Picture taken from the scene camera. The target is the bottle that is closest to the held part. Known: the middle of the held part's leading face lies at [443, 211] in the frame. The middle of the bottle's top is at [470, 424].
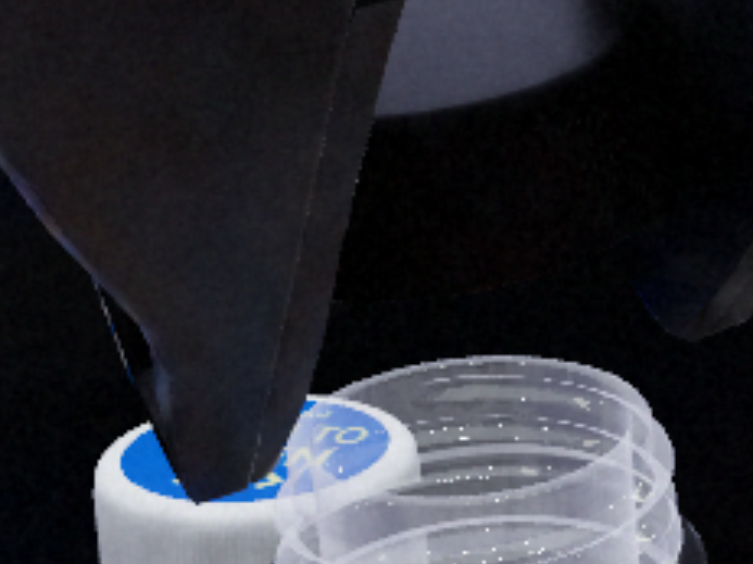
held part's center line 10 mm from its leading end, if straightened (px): [430, 66]
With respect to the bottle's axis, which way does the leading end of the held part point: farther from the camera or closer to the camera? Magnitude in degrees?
farther, 1°
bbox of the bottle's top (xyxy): [286, 354, 650, 504]
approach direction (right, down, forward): [0.02, 0.93, 0.37]
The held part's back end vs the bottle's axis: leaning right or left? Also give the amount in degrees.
left, 4°
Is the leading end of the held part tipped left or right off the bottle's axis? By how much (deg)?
right, 4°
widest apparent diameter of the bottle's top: 367 px
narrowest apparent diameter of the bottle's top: 147 px
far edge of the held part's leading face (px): [436, 136]
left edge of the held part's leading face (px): [212, 244]
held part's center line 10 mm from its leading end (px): [420, 68]
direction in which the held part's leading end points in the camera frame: [0.08, 0.91, 0.40]
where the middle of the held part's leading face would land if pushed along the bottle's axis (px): [462, 426]
